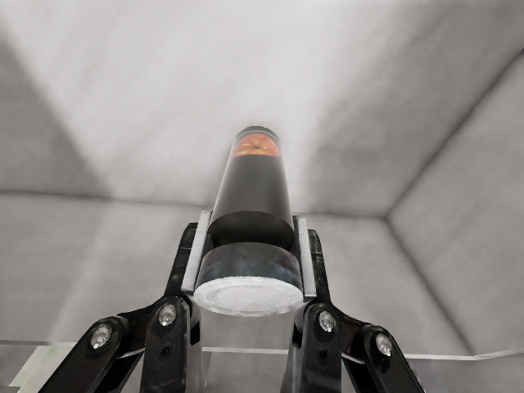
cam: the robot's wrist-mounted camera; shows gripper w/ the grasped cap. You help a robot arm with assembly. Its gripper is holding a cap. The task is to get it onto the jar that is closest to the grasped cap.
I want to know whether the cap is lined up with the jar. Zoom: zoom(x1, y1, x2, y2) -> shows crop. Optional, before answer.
zoom(150, 150, 310, 310)
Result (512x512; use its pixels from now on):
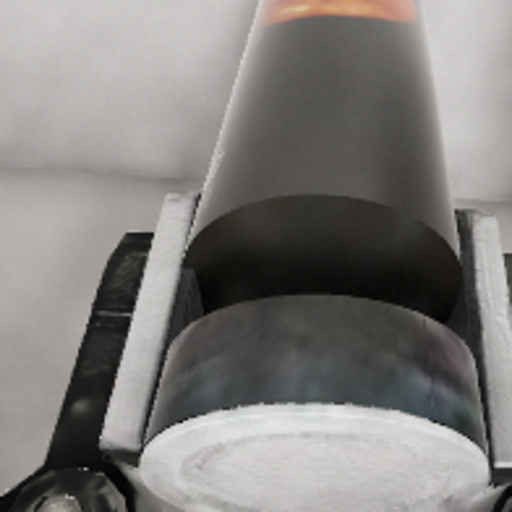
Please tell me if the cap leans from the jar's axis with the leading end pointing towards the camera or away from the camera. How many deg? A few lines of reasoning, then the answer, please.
Leading end at (322, 378)
10 mm back along its center line: (318, 460)
If it were straight, that would be at (317, 459)
The difference has a component of 0.7 px away from the camera
At about 3.17 px/mm, that's 0.7 / 3.17 = 0.2 mm
Its back end leans asin(0.2 / 10) = 1° that way, so its leading end points towards the camera
Answer: Towards, 1°
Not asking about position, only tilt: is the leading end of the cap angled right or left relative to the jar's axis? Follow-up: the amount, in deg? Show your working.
Leading end at (322, 378)
10 mm back along its center line: (318, 460)
If it were straight, that would be at (317, 459)
The difference has a component of 1.1 px right
At about 8.34 px/mm, that's 1.1 / 8.34 = 0.1 mm
Its back end leans asin(0.1 / 10) = 1° that way, so its leading end points left
Answer: Left, 1°
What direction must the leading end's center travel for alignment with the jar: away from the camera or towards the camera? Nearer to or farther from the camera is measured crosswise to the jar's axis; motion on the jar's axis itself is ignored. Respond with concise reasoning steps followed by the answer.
Leading end at (322, 378), jar at (322, 291)
Gap along the axis ≈ 11.3 mm
Pushed straight on, it lands at (326, 304)
Its miss has a component of 13.1 px away from the camera
Scale that way ≈ 3.91 px/mm
Offset = 13.1 / 3.91 = 3.4 mm
Answer: Towards
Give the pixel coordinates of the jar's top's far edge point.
(318, 361)
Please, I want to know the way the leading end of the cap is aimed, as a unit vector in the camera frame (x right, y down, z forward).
[0.00, -0.68, 0.73]
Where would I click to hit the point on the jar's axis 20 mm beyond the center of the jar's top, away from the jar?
(312, 436)
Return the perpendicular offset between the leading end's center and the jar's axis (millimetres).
3.4 mm
